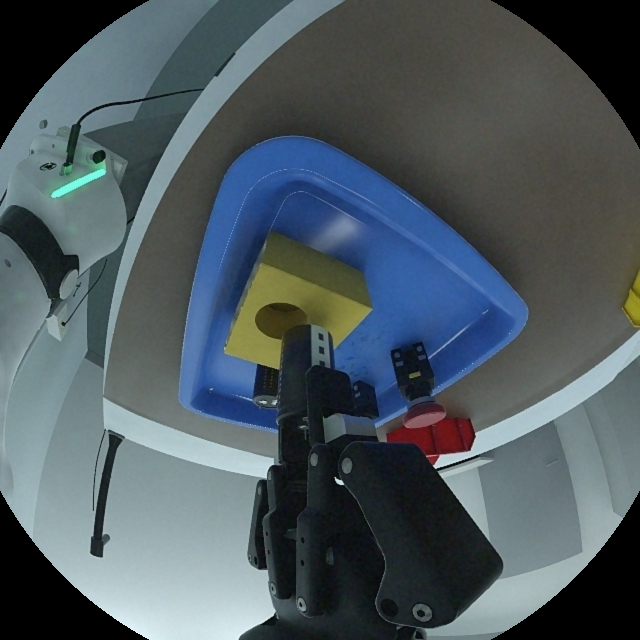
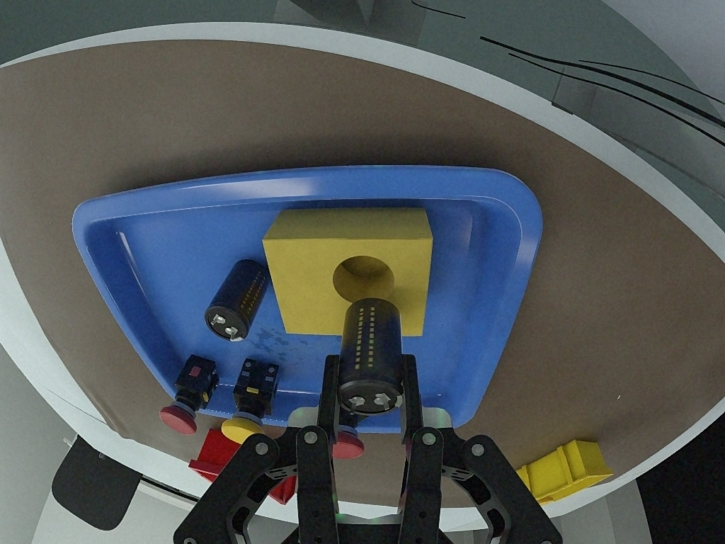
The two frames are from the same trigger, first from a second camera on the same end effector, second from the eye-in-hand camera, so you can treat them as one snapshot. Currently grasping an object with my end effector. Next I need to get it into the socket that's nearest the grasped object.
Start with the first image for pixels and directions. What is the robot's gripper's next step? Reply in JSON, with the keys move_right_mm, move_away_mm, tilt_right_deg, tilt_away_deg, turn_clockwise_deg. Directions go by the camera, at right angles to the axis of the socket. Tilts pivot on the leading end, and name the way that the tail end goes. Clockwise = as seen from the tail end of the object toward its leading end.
{"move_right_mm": -16.0, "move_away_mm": -0.9, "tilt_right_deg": 0, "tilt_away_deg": 0, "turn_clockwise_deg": 0}
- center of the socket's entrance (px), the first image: x=281, y=322
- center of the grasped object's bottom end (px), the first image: x=307, y=340
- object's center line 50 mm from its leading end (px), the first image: x=307, y=420
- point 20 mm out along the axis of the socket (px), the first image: x=279, y=348
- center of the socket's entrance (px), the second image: x=363, y=281
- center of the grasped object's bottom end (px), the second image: x=372, y=317
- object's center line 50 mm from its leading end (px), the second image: x=369, y=396
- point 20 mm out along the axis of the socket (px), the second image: x=361, y=306
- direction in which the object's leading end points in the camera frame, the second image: [0.05, -0.59, 0.81]
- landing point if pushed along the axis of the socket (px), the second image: x=373, y=302
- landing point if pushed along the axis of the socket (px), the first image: x=307, y=325

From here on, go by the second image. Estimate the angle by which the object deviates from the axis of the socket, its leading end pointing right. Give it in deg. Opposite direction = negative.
0
